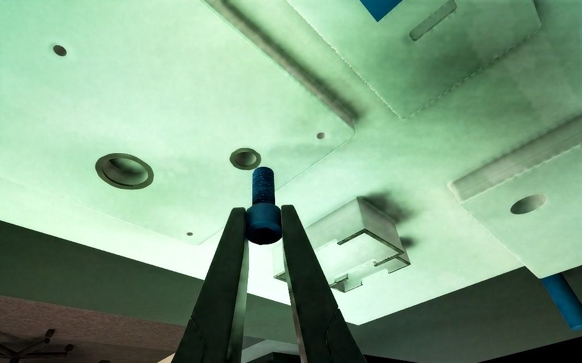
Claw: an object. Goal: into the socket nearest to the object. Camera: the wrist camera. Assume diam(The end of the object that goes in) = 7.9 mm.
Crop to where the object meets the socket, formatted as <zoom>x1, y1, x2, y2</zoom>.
<zoom>190, 110, 340, 260</zoom>
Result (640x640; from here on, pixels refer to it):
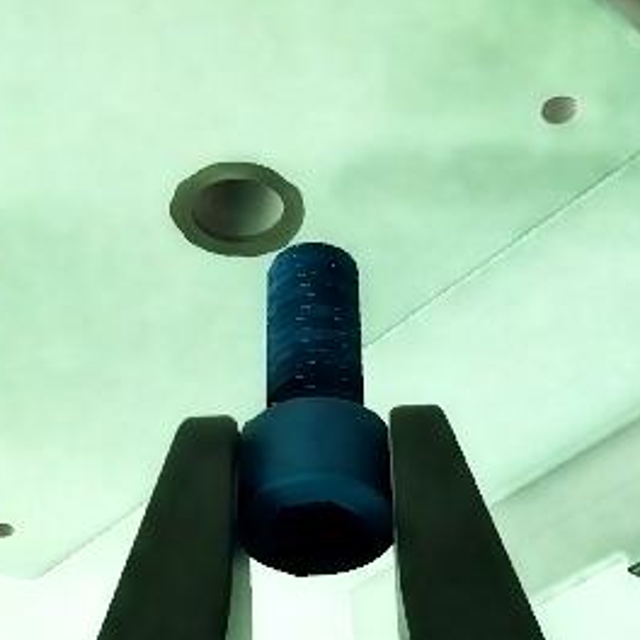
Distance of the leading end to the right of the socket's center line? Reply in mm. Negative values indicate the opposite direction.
+6.7
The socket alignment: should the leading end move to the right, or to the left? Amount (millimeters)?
6.7 mm left
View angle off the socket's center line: 45 degrees
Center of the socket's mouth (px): (238, 211)
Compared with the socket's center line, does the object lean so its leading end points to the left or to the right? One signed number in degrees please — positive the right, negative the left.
+1
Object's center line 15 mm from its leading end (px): (315, 399)
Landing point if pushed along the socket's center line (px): (308, 170)
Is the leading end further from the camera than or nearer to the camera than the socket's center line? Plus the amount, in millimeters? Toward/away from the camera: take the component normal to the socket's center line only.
5.4 mm nearer
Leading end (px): (313, 271)
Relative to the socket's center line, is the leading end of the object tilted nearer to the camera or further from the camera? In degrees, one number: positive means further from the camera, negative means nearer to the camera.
+5
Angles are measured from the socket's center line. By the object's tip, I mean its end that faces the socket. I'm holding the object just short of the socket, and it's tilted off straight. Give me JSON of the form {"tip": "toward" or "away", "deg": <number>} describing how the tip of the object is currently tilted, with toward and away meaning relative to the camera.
{"tip": "away", "deg": 5}
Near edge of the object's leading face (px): (313, 237)
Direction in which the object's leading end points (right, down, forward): [-0.07, -0.70, 0.71]
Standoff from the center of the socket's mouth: 12.7 mm
